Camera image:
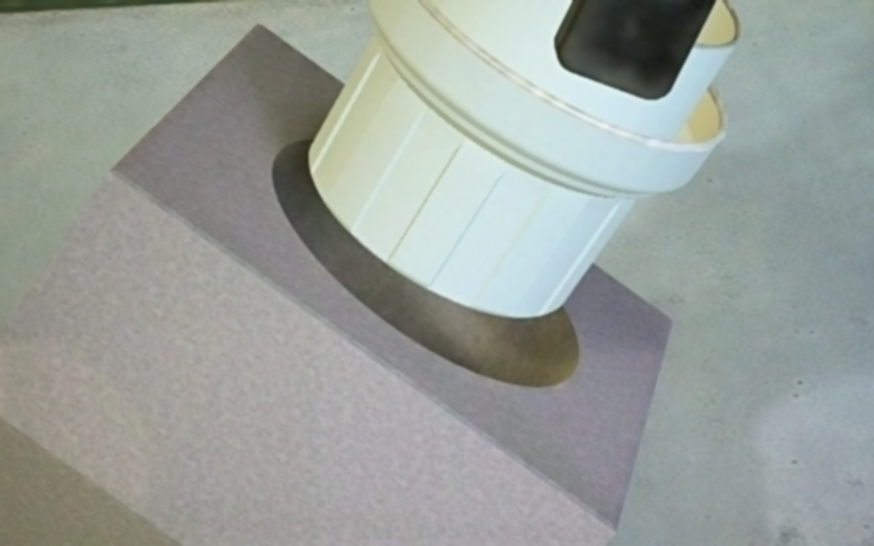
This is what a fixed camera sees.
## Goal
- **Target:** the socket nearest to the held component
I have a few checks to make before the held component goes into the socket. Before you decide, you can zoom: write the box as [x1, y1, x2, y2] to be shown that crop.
[150, 10, 680, 540]
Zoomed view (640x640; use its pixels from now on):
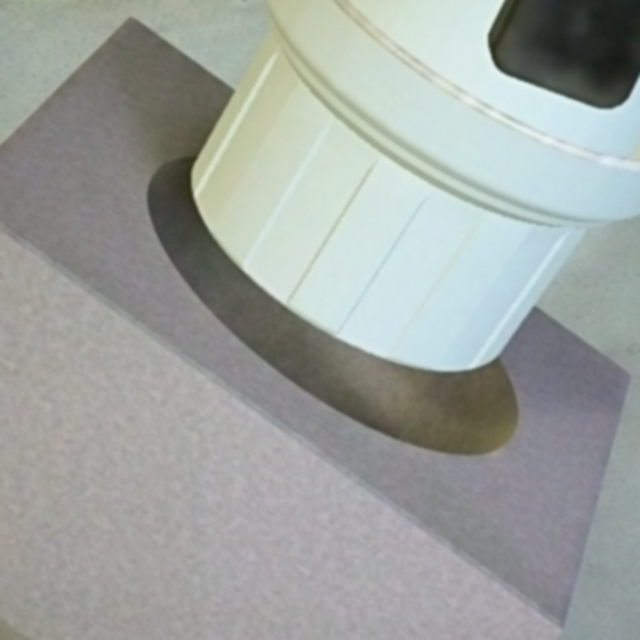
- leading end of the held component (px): [346, 259]
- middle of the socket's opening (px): [336, 301]
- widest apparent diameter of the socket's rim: 444 px
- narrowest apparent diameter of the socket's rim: 169 px
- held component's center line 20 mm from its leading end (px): [407, 162]
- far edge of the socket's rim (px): [383, 237]
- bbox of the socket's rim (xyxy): [147, 156, 517, 454]
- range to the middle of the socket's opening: 49.2 cm
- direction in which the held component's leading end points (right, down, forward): [-0.49, 0.76, 0.42]
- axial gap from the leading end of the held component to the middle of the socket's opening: 7.8 mm
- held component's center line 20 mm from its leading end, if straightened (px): [415, 166]
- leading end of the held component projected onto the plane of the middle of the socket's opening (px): [319, 295]
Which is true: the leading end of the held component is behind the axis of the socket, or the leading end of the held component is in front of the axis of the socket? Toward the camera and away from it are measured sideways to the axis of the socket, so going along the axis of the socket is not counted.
in front
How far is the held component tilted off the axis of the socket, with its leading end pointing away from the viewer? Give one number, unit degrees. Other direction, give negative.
2
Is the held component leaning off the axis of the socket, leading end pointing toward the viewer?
no
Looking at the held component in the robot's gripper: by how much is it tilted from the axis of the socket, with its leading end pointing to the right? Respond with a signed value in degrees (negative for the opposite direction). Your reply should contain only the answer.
4
